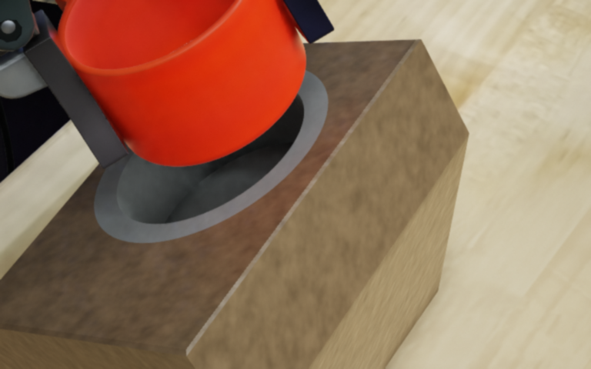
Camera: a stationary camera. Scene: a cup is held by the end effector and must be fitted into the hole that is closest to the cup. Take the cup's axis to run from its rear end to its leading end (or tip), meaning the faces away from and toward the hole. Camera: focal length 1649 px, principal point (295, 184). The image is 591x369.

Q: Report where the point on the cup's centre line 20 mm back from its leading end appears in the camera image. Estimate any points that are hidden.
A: (182, 40)
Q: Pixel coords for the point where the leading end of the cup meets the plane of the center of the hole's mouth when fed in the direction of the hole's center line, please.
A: (238, 132)
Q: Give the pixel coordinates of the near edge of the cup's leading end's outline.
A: (250, 148)
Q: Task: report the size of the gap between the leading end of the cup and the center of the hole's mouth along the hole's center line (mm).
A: 11.8
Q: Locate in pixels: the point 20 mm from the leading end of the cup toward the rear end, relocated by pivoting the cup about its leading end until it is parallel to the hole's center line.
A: (179, 34)
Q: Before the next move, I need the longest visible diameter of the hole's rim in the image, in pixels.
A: 211
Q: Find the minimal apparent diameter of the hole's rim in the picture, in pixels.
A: 102
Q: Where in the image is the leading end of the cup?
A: (217, 96)
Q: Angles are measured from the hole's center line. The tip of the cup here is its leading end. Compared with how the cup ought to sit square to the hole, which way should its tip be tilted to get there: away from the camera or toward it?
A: Toward it
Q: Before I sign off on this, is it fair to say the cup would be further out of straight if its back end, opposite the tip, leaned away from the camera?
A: No
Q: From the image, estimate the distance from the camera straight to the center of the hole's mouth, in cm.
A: 42.1 cm
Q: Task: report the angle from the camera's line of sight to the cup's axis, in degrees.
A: 54
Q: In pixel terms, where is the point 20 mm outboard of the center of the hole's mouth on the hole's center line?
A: (171, 90)
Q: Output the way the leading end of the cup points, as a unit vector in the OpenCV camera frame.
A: [0.39, 0.66, 0.64]
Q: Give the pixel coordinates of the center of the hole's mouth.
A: (209, 150)
